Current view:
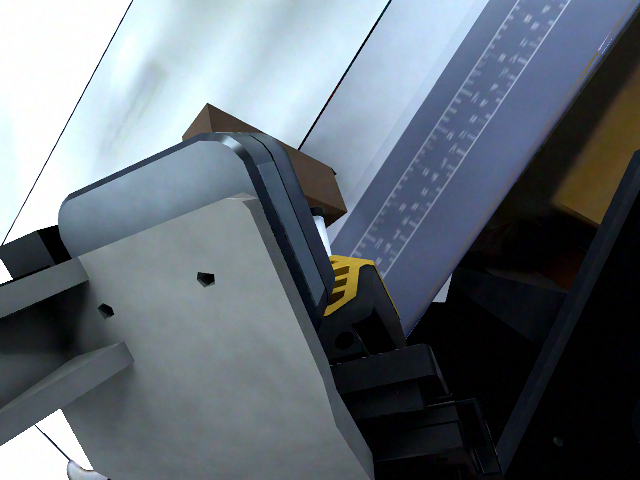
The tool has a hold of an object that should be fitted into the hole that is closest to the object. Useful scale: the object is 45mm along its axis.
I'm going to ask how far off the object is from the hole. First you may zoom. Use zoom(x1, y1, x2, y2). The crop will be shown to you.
zoom(250, 150, 350, 250)
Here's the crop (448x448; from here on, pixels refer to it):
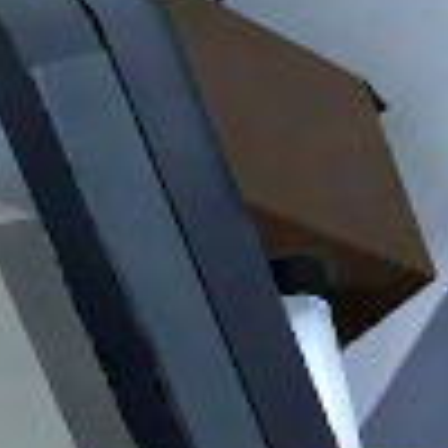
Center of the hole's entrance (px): (284, 283)
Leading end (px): (294, 313)
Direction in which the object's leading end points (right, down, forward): [-0.15, -0.86, 0.49]
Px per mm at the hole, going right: 8.7
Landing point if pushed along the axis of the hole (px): (291, 302)
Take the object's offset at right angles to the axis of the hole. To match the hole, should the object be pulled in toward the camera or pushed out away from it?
Pulled in
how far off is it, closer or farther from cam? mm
farther, 4.5 mm
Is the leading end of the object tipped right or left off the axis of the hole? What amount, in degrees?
Right, 6°
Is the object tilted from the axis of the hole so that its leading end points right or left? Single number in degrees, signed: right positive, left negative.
+6
